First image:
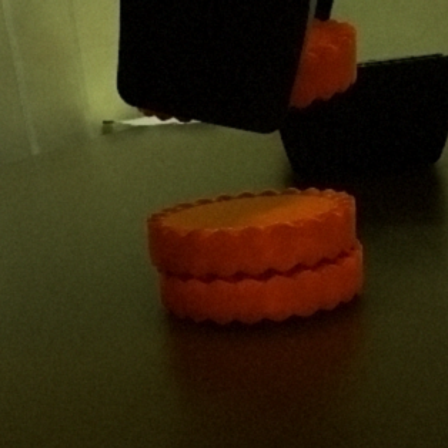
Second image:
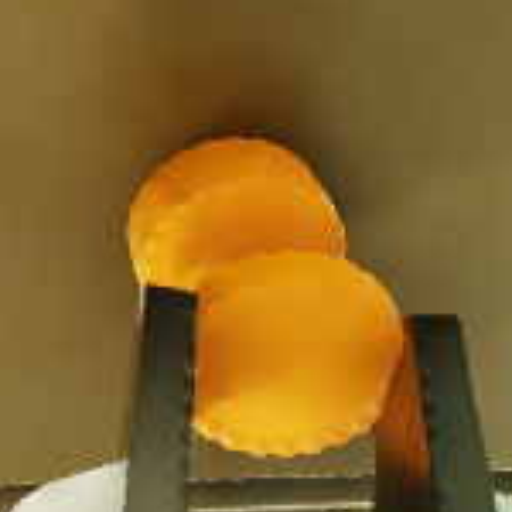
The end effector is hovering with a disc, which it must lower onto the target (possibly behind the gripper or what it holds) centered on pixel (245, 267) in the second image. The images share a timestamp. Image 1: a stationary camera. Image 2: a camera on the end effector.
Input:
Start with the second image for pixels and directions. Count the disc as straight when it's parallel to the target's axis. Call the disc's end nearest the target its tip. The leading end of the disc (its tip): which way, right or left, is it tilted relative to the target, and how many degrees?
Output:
Right, 10°

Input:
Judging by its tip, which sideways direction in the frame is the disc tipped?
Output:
Right

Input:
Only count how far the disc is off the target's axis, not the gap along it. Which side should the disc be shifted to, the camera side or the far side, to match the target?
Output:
The camera side, 1.1 mm.

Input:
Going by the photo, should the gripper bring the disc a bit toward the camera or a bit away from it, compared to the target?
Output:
A bit toward the camera, 1.1 mm.

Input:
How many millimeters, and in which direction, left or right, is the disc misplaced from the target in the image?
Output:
1.5 mm, right

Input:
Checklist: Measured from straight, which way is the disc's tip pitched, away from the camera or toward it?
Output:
The tip is pitched 3° away from the camera.
